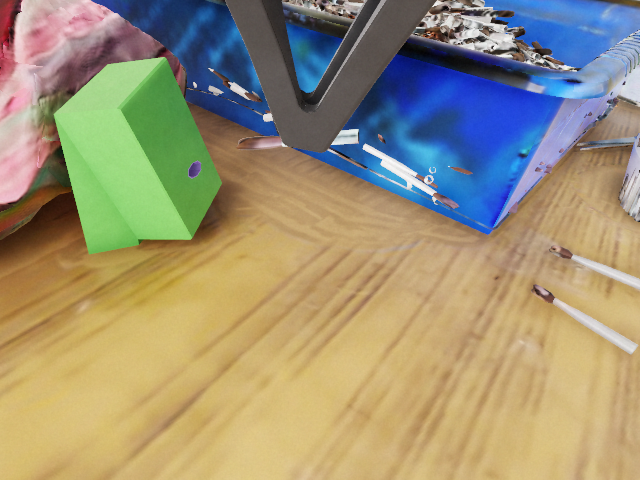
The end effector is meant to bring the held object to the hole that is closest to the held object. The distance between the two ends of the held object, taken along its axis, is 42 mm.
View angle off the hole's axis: 58°
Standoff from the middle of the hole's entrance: 16.8 mm
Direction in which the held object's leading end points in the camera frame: [-0.98, 0.02, 0.20]
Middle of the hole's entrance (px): [194, 169]
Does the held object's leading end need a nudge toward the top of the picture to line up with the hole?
No
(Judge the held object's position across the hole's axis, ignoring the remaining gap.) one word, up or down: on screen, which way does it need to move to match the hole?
down
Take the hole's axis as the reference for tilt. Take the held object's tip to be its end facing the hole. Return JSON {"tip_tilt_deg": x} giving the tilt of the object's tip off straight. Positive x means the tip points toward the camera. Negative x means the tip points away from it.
{"tip_tilt_deg": 5}
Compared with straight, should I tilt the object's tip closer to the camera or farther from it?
Farther from the camera.
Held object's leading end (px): [236, 144]
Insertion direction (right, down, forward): [-0.96, 0.00, 0.29]
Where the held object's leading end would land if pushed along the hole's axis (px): [193, 146]
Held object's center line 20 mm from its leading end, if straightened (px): [291, 140]
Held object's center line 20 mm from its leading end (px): [293, 140]
